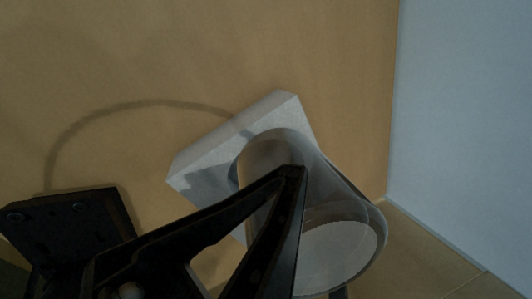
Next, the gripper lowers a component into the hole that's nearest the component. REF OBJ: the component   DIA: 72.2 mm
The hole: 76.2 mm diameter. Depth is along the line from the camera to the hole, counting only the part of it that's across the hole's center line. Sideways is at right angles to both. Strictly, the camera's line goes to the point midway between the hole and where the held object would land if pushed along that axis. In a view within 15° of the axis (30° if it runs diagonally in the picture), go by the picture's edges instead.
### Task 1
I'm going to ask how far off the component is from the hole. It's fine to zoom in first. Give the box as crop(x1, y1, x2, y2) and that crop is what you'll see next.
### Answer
crop(150, 30, 410, 290)
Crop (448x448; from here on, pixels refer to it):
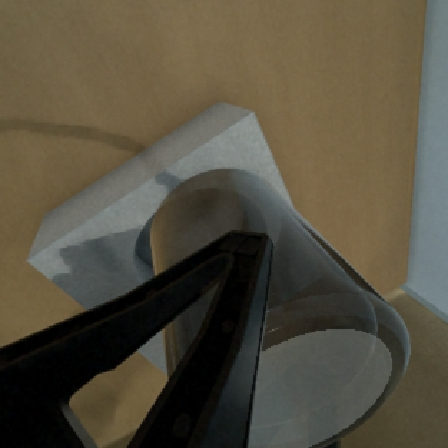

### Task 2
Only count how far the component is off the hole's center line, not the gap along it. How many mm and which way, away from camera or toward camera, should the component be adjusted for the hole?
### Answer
8 mm away from the camera.

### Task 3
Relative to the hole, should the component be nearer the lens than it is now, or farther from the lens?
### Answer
Farther

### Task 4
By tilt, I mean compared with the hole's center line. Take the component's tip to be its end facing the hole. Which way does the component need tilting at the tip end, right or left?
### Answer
Left

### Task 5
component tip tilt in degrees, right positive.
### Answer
5

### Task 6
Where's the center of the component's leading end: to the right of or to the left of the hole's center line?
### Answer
right

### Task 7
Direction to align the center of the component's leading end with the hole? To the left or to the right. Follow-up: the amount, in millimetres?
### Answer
left, 12 mm

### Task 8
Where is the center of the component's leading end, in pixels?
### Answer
[220, 234]

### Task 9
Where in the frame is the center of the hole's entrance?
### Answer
[204, 252]

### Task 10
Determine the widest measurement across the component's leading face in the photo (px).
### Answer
139 px

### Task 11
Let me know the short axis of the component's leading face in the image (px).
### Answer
115 px

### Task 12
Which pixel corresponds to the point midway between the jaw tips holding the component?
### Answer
[288, 317]

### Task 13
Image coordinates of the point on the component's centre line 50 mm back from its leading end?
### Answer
[254, 304]

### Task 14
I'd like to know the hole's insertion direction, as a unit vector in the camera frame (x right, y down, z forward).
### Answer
[-0.29, -0.41, 0.86]

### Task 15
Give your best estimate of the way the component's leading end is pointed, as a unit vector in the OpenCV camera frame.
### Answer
[-0.19, -0.43, 0.88]

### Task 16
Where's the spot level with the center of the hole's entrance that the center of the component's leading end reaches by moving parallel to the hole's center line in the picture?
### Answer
[217, 230]
